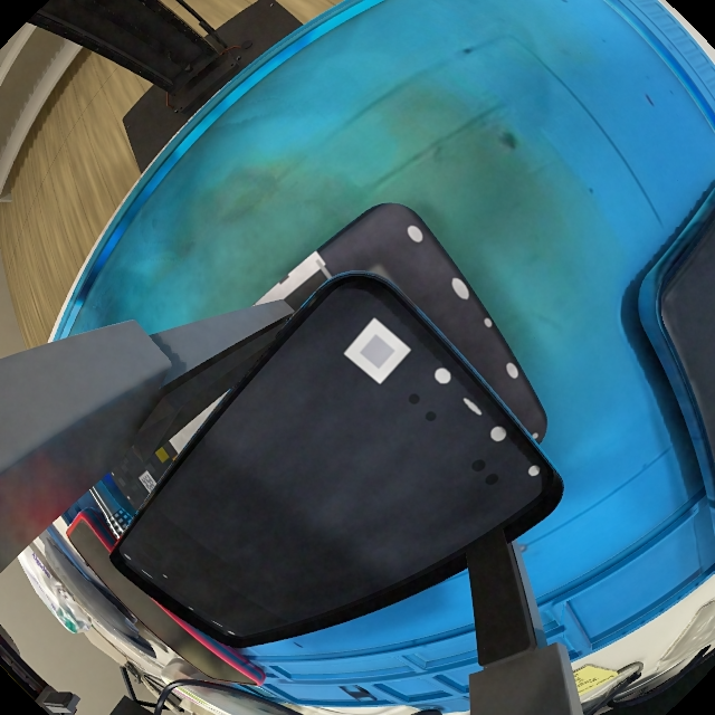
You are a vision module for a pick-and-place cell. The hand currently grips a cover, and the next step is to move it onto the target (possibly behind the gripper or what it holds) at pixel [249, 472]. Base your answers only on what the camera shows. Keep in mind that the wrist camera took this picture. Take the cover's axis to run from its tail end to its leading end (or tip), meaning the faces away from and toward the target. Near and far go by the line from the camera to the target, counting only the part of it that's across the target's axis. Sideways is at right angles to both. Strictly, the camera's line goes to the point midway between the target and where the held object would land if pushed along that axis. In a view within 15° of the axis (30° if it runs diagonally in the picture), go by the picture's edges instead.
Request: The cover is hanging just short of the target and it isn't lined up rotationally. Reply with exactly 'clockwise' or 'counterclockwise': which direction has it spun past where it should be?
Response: counterclockwise

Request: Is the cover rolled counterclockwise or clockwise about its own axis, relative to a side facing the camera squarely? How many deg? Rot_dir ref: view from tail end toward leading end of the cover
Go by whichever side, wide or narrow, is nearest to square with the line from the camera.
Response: Clockwise, 20.7°

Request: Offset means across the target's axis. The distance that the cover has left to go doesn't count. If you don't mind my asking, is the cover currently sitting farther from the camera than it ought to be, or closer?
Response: farther

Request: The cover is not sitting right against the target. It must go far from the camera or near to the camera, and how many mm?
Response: Near to the camera, by 15.6 mm.

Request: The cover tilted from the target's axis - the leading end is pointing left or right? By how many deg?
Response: Left, 6.7°

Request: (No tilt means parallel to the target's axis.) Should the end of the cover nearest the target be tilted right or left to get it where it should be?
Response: right

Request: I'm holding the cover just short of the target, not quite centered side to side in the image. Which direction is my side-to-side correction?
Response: Leftward.

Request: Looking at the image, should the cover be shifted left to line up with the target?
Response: Yes
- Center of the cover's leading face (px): (263, 548)
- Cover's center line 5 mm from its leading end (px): (258, 559)
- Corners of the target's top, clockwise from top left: (102, 465), (396, 185), (559, 437), (201, 585)
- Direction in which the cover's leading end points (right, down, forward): [0.09, -0.28, 0.96]
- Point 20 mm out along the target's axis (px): (215, 509)
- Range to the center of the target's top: 10.5 cm
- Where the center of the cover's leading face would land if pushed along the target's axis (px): (274, 530)
